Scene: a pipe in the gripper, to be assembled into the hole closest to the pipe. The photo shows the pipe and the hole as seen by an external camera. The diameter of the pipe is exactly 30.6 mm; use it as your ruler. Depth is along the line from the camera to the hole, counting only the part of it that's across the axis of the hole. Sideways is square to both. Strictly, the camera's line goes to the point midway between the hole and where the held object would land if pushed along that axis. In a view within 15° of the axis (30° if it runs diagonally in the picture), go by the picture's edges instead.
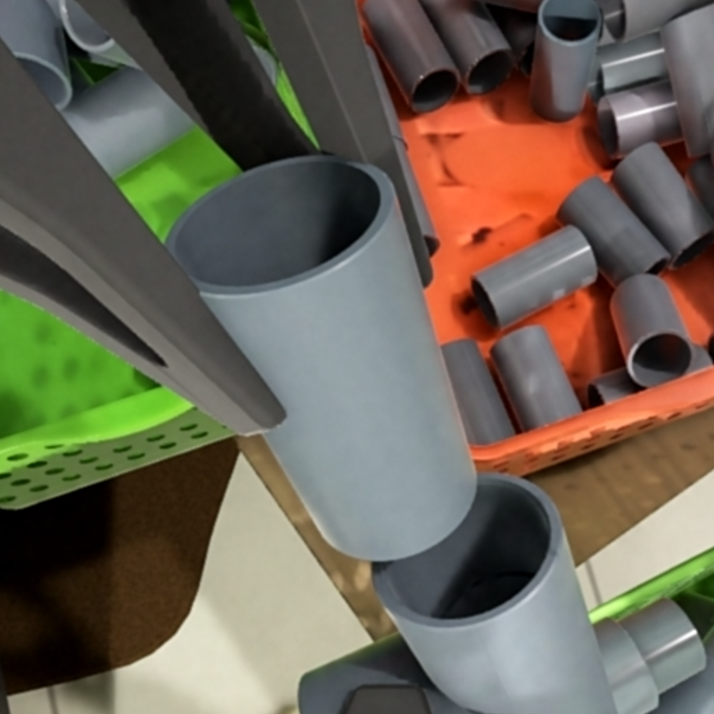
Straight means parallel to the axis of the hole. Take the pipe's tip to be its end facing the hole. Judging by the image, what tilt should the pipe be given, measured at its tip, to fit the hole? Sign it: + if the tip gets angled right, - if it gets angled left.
3°

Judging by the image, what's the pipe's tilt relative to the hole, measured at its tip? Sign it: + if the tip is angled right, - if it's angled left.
-3°
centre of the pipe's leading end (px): (395, 491)

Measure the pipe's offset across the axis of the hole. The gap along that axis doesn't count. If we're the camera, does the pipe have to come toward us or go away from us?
toward us
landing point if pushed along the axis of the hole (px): (417, 534)
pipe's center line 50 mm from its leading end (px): (295, 261)
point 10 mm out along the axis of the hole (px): (449, 510)
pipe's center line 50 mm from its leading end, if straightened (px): (270, 252)
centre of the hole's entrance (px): (464, 544)

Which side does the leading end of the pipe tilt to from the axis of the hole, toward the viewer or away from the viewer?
away

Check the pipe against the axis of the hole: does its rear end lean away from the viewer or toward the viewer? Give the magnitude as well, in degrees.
toward, 6 degrees
